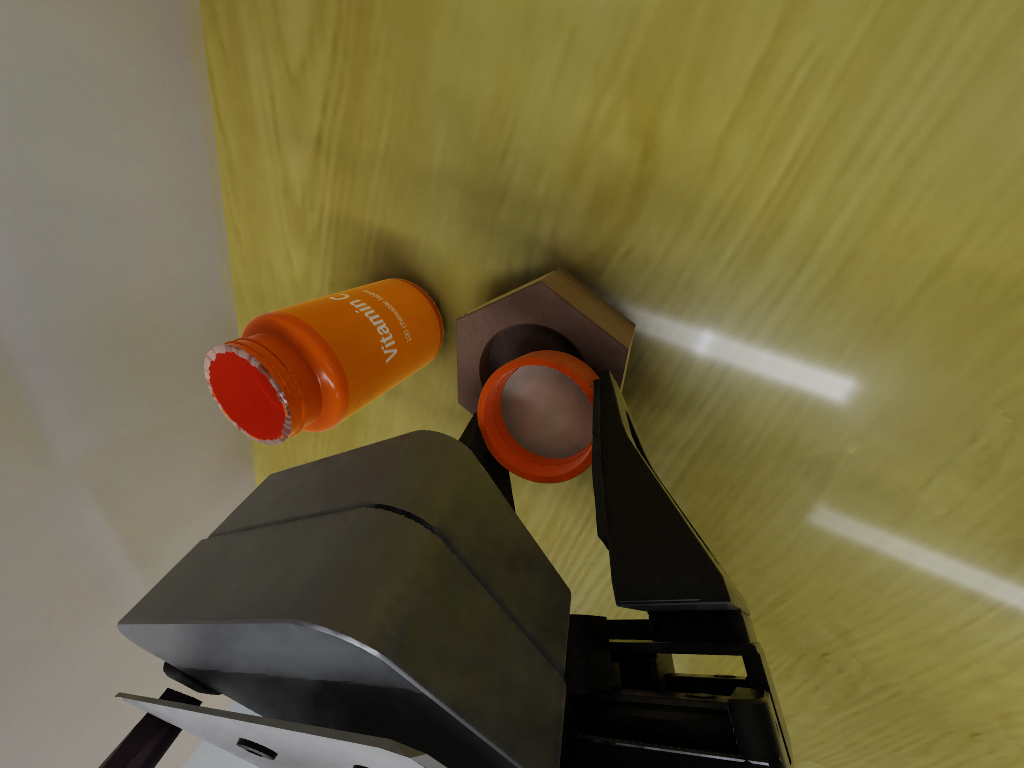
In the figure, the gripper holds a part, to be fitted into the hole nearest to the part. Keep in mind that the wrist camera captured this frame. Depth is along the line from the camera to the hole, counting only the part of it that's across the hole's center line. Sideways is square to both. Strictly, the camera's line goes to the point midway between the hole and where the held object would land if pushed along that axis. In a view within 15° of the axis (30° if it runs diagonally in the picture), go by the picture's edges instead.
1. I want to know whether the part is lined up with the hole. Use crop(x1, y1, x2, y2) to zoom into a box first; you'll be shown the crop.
crop(400, 260, 710, 570)
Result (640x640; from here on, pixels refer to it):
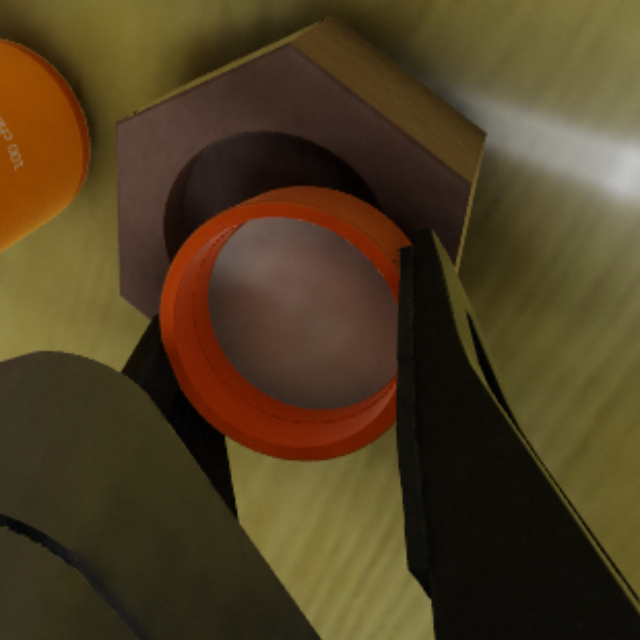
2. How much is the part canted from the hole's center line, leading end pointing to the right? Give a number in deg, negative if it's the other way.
6
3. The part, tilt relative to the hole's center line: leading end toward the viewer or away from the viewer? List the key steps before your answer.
If it were straight, the part would be seen about 33° from end-on
It's seen about 24° from end-on
Its tail end leans 33 - 24 = 9° toward the viewer, so its leading end points away from the viewer
Answer: Away
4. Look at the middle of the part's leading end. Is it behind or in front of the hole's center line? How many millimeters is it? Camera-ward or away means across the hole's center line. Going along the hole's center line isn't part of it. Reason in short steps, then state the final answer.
Leading end at (310, 305), hole at (272, 248)
Gap along the axis ≈ 6.8 mm
Pushed straight in, it lands at (319, 290)
Its miss has a component of 9.4 px away from the viewer
Scale that way ≈ 4.06 px/mm
Offset = 9.4 / 4.06 = 2.3 mm
Answer: Behind, 2.3 mm
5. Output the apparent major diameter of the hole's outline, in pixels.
241 px
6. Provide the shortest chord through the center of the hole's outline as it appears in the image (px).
207 px
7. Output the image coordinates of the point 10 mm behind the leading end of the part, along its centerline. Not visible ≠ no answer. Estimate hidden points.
(296, 321)
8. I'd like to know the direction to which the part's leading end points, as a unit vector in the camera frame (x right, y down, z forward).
[0.37, -0.24, 0.90]
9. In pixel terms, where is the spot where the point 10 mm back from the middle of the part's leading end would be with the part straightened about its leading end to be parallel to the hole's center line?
(296, 330)
